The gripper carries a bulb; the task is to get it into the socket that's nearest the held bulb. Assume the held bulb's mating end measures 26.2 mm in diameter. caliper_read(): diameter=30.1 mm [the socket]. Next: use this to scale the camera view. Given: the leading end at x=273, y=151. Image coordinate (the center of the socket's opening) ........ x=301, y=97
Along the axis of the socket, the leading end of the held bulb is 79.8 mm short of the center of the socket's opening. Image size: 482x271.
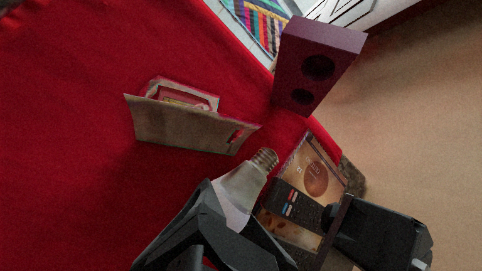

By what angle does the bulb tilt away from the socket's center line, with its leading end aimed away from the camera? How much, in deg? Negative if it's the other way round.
-5
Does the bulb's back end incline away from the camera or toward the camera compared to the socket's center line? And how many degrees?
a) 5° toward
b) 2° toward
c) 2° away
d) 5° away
d
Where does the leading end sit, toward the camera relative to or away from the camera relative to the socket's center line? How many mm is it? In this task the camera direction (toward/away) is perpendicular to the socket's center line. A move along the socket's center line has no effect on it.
away, 0.1 mm
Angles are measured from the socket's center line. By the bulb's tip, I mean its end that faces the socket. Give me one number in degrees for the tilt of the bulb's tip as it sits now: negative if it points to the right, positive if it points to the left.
-14°
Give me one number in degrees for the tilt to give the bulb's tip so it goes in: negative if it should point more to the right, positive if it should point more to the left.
+14°
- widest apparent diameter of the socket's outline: 25 px
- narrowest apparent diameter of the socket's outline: 16 px
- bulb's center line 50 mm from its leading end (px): x=243, y=184
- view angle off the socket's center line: 53°
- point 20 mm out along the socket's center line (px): x=295, y=109
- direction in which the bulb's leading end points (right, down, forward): [0.68, -0.72, 0.09]
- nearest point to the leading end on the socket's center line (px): x=273, y=151
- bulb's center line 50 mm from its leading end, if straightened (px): x=251, y=191
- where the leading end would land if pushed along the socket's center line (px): x=301, y=97
